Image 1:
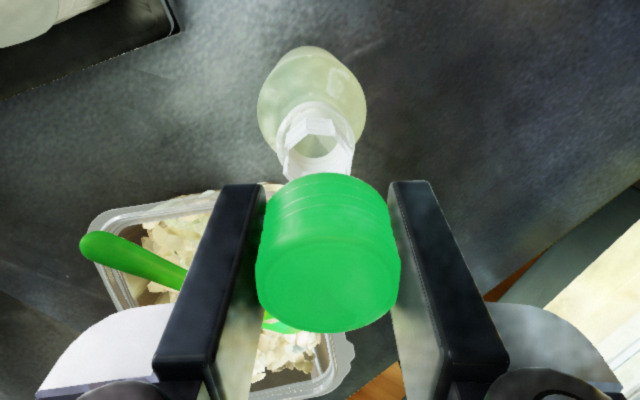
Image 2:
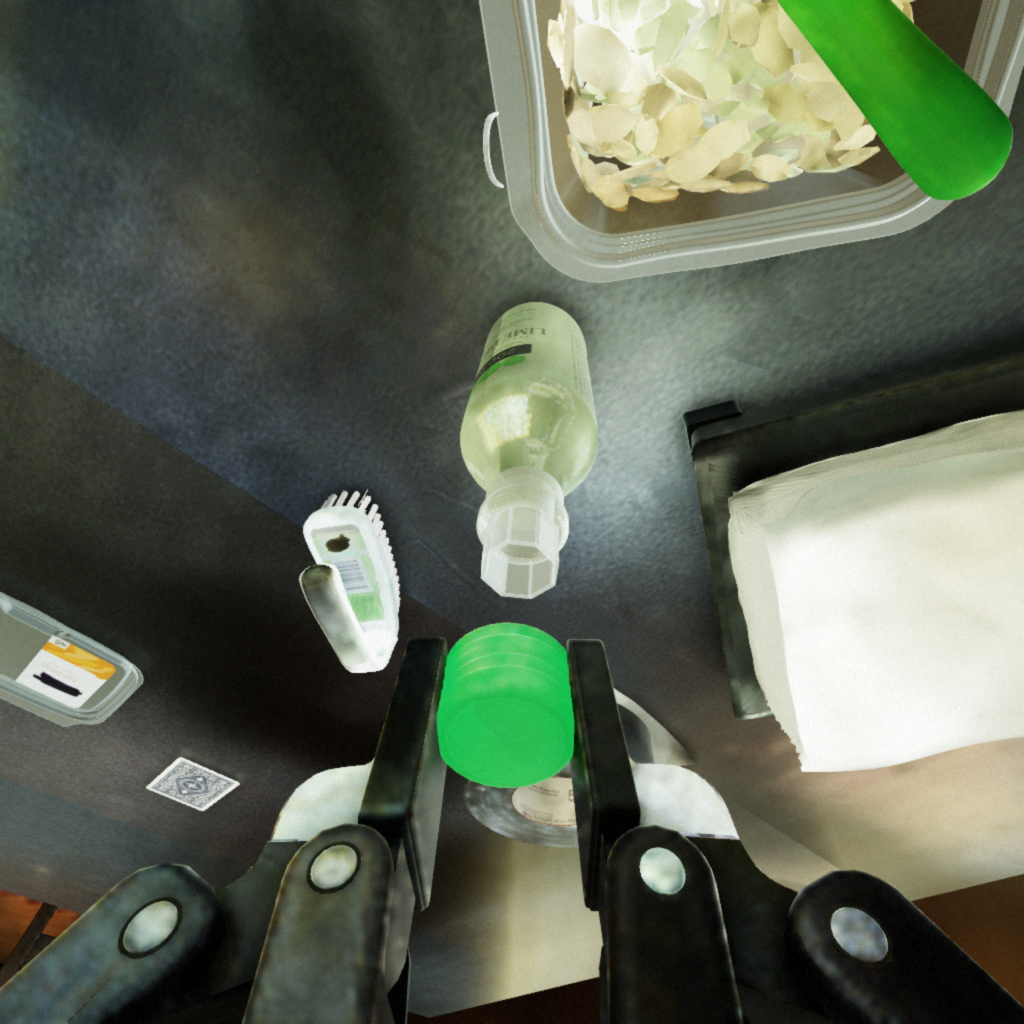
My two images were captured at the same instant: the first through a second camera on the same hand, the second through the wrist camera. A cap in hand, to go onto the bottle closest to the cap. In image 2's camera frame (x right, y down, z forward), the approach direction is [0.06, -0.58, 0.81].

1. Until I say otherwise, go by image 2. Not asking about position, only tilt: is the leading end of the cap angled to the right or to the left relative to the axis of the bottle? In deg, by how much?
1.0 degrees left
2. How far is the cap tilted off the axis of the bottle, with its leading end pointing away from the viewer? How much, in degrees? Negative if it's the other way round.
9.6
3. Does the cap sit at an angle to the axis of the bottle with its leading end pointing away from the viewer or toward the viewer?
Away
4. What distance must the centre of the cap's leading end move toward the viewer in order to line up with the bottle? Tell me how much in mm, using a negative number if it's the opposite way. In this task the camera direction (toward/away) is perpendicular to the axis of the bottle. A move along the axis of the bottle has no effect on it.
-1.6
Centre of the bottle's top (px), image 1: (317, 163)
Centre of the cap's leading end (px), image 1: (325, 222)
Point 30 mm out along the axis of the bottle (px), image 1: (323, 212)
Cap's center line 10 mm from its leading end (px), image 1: (327, 256)
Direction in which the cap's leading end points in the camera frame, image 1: [-0.01, -0.57, 0.82]
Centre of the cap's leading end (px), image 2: (509, 668)
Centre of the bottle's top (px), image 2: (519, 570)
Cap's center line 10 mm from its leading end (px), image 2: (506, 707)
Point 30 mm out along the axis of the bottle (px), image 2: (511, 669)
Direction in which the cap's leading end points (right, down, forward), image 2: [0.03, -0.44, 0.90]
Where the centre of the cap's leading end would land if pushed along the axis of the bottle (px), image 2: (517, 565)
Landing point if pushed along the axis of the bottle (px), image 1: (319, 169)
